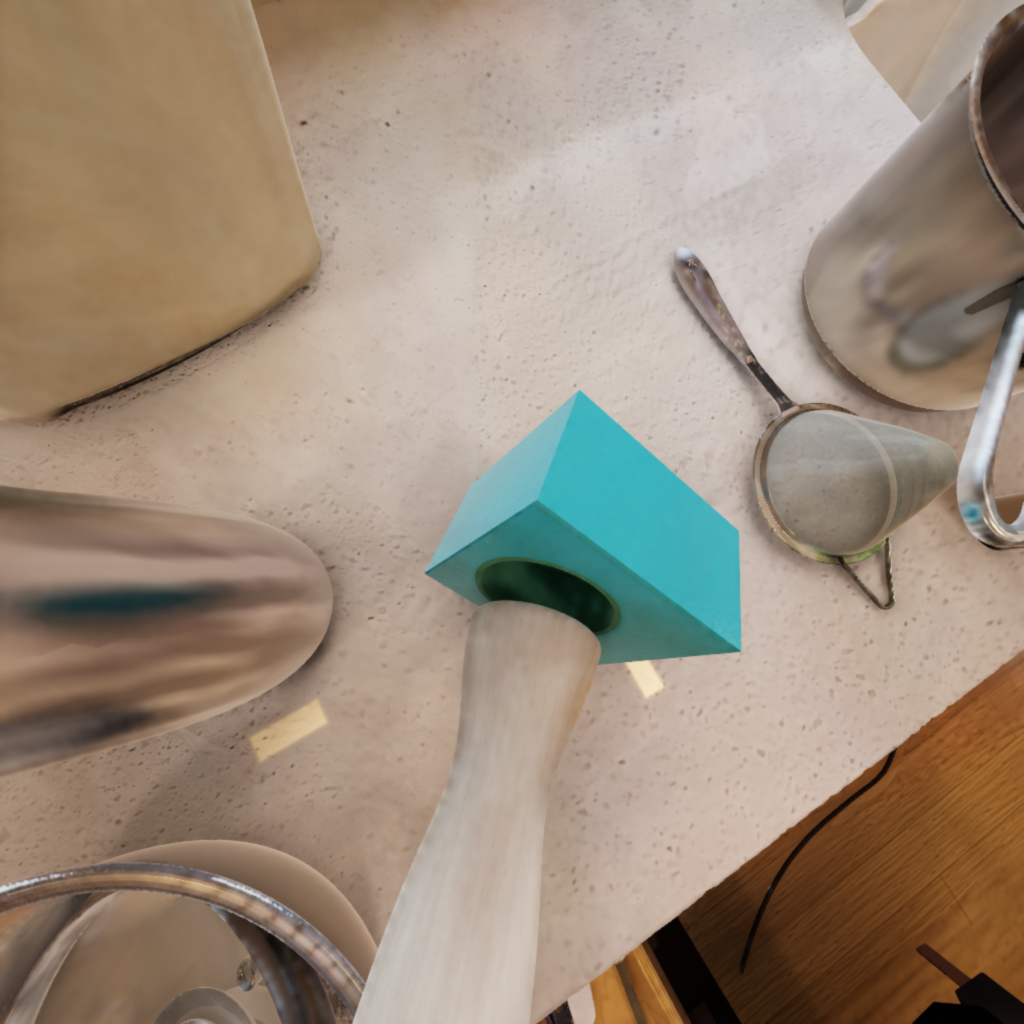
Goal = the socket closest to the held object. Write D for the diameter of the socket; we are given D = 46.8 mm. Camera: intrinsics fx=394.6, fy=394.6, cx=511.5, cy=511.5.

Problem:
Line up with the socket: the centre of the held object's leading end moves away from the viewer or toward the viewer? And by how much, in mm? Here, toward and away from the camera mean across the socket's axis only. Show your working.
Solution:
Leading end at (536, 628), socket at (544, 600)
Gap along the axis ≈ 6.9 mm
Pushed straight in, it lands at (541, 610)
Its miss has a component of 10.0 px away from the viewer
Scale that way ≈ 1.21 px/mm
Offset = 10.0 / 1.21 = 8.3 mm
=> 8.3 mm toward
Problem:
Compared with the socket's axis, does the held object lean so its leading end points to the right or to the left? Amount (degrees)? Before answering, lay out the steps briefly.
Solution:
Leading end at (536, 628)
50 mm back along its center line: (494, 799)
If it were straight, that would be at (484, 795)
The difference has a component of 10.0 px to the right
At about 3.72 px/mm, that's 10.0 / 3.72 = 2.7 mm
Its back end leans asin(2.7 / 50) = 3° that way, so its leading end points to the left
=> 3° left
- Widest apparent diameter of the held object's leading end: 126 px
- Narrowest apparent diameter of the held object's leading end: 48 px
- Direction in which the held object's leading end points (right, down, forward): [0.27, -0.76, 0.59]
